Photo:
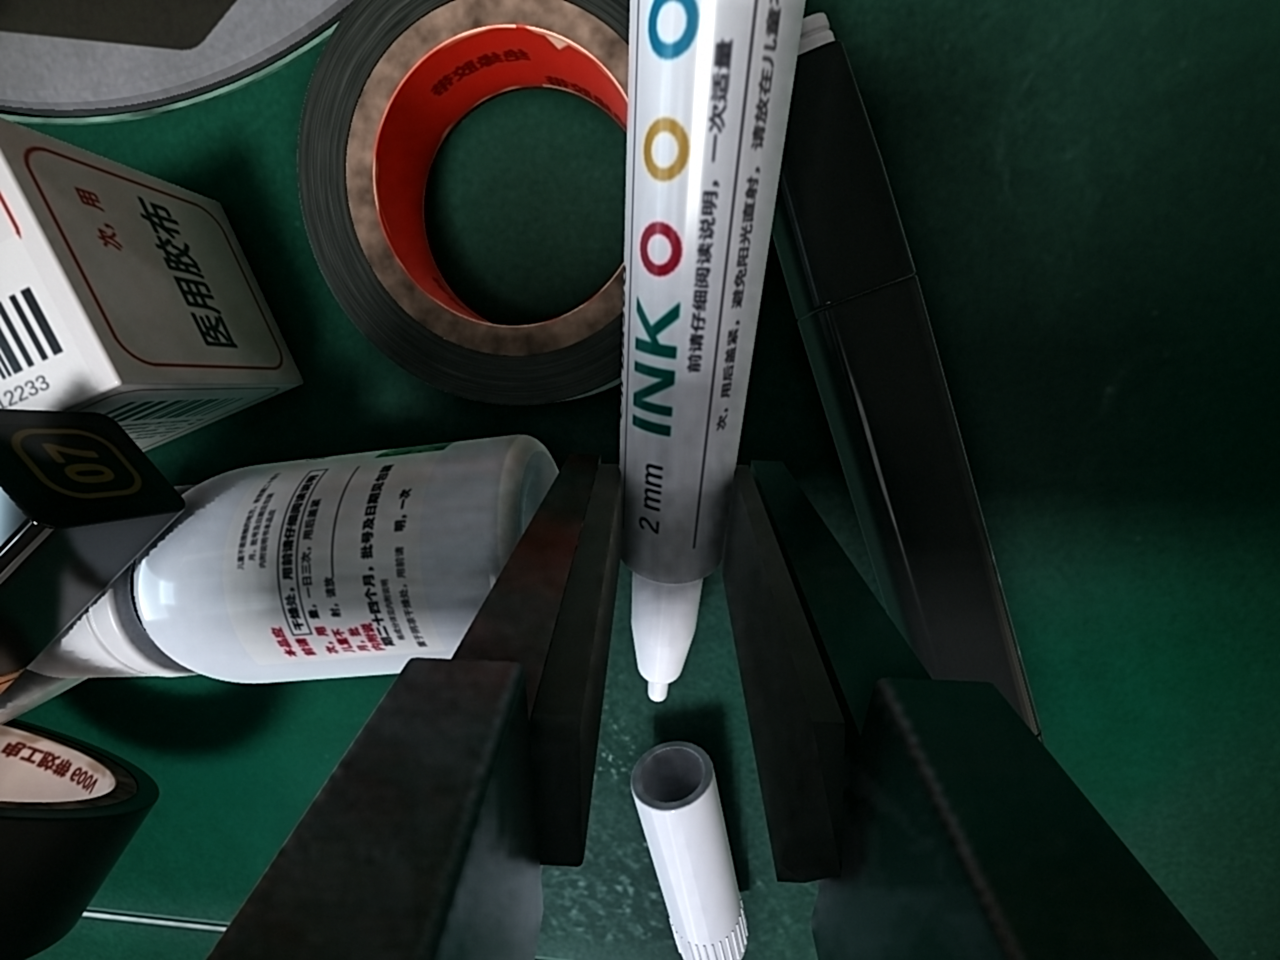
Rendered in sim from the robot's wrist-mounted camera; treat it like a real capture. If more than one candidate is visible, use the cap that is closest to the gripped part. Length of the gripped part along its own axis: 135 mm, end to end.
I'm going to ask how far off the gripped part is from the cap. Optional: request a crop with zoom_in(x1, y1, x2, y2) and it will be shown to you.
zoom_in(450, 500, 760, 810)
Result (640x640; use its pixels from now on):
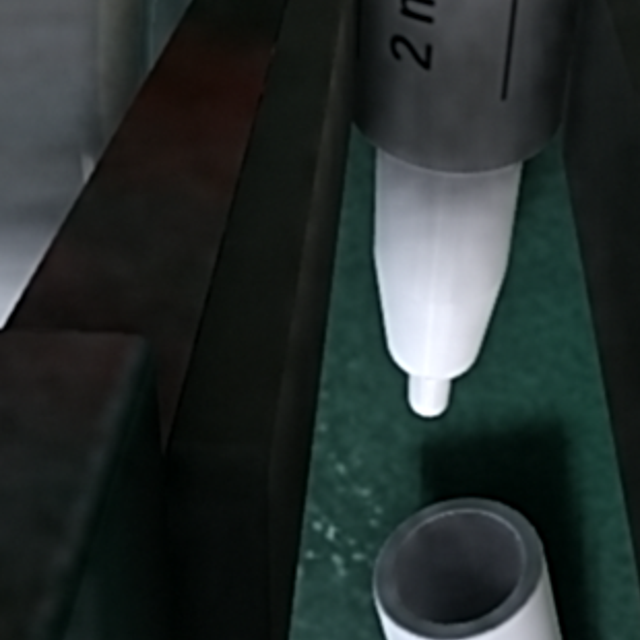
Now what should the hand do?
Swing the gripped part's rear end 12° left and 15° away from the camera, pivoting on its leading end. Move the gripped part 3.1 mm toward the camera. Then push it straight in.
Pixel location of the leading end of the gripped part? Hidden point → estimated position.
[427, 408]
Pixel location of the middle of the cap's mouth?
[457, 564]
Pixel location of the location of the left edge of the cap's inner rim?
[392, 583]
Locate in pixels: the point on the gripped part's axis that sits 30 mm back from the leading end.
[451, 129]
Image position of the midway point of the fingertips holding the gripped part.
[459, 24]
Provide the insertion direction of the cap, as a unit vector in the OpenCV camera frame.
[0.21, 0.93, 0.30]
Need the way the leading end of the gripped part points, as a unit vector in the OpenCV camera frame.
[-0.04, 0.85, 0.52]
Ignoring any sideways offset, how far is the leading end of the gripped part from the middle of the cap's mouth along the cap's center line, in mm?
13.6 mm
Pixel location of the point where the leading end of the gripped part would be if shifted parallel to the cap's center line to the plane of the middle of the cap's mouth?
[459, 534]
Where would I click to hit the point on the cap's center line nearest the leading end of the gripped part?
[424, 435]
